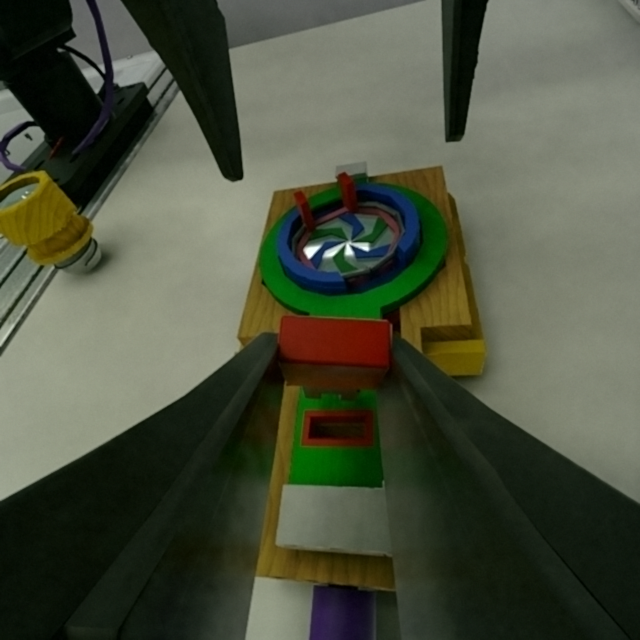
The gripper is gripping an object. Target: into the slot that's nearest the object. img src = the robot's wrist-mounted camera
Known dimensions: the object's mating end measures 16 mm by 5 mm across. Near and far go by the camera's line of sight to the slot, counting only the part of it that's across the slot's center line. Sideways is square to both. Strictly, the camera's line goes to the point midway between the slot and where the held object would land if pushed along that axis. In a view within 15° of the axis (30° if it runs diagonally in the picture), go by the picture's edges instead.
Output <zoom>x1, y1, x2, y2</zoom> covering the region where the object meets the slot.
<zoom>130, 260, 410, 540</zoom>
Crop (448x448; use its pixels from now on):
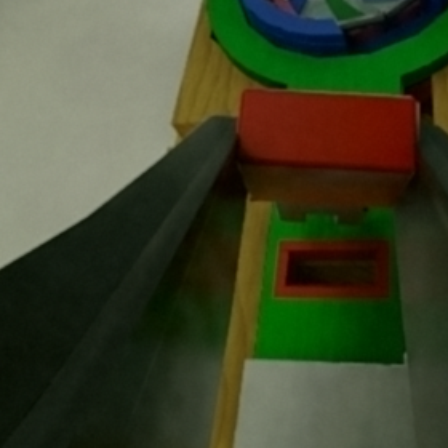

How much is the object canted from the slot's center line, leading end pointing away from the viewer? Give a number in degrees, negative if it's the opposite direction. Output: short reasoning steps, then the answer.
Leading end at (320, 214)
50 mm back along its center line: (327, 133)
If it were straight, that would be at (245, 55)
The difference has a component of 92.3 px toward the viewer
At about 6.0 px/mm, that's 92.3 / 6.0 = 15.4 mm
Its top leans asin(15.4 / 50) = 18° that way, so its leading end points away from the viewer
So: 18

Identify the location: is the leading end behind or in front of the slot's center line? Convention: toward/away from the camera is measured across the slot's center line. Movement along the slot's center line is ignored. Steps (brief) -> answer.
Leading end at (320, 214), slot at (332, 268)
Gap along the axis ≈ 4.8 mm
Pushed straight in, it lands at (325, 224)
Its miss has a component of 41.6 px away from the viewer
Scale that way ≈ 4.64 px/mm
Offset = 41.6 / 4.64 = 9.0 mm
So: behind

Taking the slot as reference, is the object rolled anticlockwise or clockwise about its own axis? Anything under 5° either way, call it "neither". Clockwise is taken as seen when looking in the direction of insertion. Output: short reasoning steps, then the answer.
Across its leading end, its midline runs from (284, 212) to (356, 216)
Matched to the slot, that would run from (284, 212) to (356, 216)
So it's rolled about 0°
So: neither

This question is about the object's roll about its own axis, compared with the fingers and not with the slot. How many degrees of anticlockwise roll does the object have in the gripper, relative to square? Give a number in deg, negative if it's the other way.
0

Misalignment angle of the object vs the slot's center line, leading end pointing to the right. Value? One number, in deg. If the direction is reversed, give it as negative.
-5

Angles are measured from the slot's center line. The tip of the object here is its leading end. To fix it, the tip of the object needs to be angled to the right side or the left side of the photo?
It needs to be angled to the right side.

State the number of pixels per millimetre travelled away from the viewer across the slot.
4.9

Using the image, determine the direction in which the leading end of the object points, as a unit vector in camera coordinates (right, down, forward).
[0.01, 0.38, 0.92]
